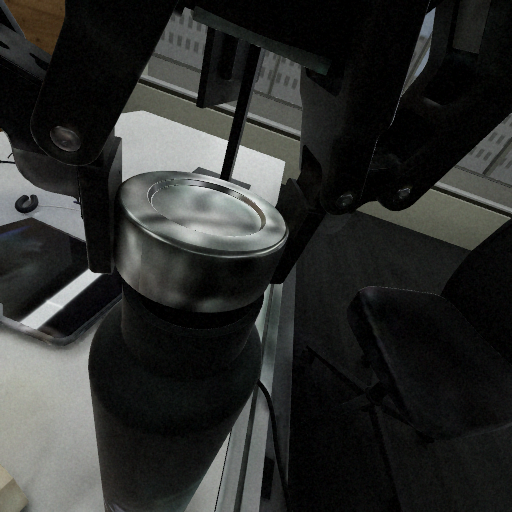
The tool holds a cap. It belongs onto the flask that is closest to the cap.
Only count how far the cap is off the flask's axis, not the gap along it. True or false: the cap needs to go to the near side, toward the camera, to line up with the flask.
True
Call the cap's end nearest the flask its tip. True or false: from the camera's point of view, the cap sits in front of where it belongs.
False
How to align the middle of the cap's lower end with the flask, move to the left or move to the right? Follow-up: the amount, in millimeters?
1.9 mm right
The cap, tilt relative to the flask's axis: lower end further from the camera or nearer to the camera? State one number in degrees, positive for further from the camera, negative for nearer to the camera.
-2
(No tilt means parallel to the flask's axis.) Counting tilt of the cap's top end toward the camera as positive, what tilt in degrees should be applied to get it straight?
2°
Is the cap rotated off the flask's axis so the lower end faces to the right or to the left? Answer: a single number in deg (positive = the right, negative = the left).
0
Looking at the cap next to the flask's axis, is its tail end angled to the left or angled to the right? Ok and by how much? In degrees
0°
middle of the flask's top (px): (199, 278)
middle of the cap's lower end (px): (198, 256)
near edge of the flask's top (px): (186, 336)
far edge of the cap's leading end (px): (207, 221)
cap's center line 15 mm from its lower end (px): (206, 221)
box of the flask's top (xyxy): [121, 238, 264, 337]
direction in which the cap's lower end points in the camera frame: [-0.30, 0.80, 0.53]
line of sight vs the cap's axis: 54°
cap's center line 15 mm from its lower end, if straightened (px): (206, 222)
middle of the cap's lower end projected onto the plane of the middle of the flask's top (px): (197, 261)
